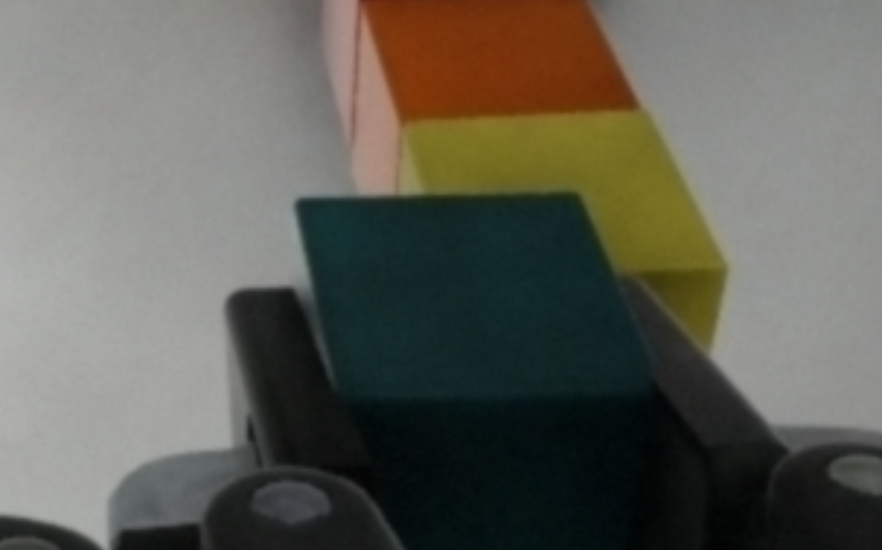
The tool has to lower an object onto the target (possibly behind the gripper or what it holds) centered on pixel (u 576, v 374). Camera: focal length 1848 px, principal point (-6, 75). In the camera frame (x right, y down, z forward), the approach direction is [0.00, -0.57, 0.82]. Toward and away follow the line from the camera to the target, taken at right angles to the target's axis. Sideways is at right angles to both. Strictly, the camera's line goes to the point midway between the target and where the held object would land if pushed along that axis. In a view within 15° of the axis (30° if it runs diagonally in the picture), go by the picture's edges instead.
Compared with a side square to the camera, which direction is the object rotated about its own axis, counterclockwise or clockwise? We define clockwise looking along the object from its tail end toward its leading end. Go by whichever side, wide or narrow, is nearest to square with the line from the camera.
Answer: Clockwise

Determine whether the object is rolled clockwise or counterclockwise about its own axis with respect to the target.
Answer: Clockwise

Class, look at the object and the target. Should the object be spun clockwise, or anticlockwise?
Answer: anticlockwise

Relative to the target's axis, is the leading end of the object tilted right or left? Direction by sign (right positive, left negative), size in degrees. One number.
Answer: -0.4

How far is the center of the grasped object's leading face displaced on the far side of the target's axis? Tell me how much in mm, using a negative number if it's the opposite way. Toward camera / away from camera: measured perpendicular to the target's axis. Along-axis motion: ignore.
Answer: -16.8

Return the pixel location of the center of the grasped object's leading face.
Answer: (421, 301)

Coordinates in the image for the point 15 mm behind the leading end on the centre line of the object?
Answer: (456, 417)

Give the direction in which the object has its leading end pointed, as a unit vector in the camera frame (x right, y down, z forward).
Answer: [-0.01, -0.56, 0.83]

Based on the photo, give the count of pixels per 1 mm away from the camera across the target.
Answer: 7.4

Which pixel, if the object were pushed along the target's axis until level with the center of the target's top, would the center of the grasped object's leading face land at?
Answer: (416, 285)

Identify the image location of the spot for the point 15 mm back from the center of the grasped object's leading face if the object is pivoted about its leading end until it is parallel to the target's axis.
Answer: (455, 418)
